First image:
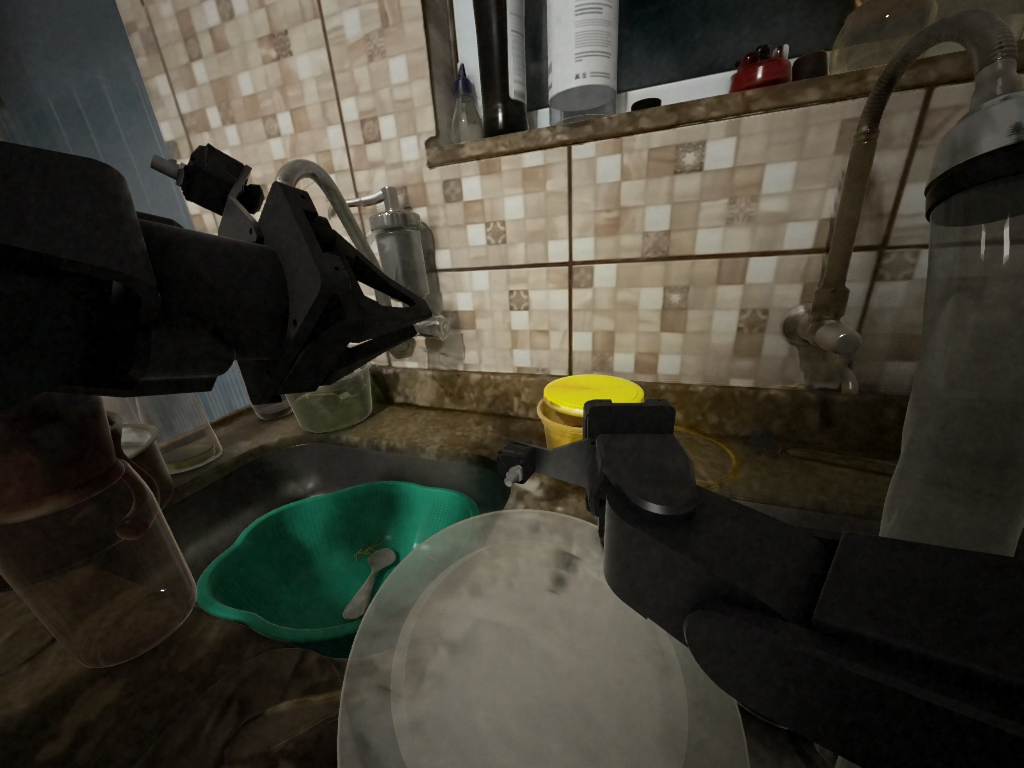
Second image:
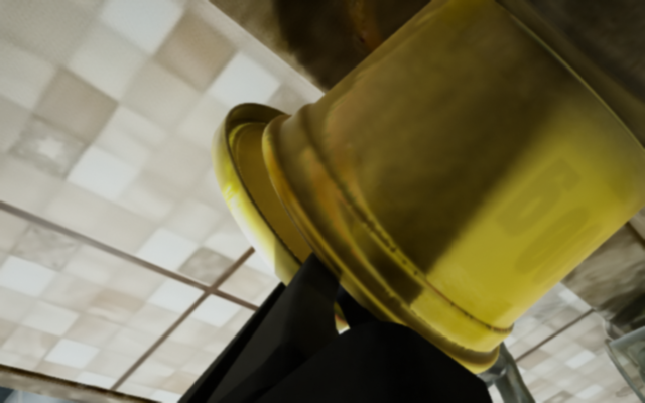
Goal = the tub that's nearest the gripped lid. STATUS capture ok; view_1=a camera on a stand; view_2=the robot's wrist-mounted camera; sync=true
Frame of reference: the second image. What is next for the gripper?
Move the gripped lid 0.0144 m down in the image and 0.0068 m toward the camera. Then guide it straight on.
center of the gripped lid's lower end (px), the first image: (592, 397)
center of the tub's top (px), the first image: (585, 406)
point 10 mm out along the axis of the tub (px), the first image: (585, 398)
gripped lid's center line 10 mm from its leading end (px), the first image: (592, 389)
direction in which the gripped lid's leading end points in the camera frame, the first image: [0.06, 0.94, 0.35]
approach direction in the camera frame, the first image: [0.07, 0.93, 0.36]
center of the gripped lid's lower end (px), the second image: (349, 211)
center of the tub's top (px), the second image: (382, 232)
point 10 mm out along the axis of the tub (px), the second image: (363, 249)
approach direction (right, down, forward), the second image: [0.67, -0.65, -0.35]
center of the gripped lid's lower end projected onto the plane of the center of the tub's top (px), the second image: (360, 200)
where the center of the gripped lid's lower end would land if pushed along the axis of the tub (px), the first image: (592, 401)
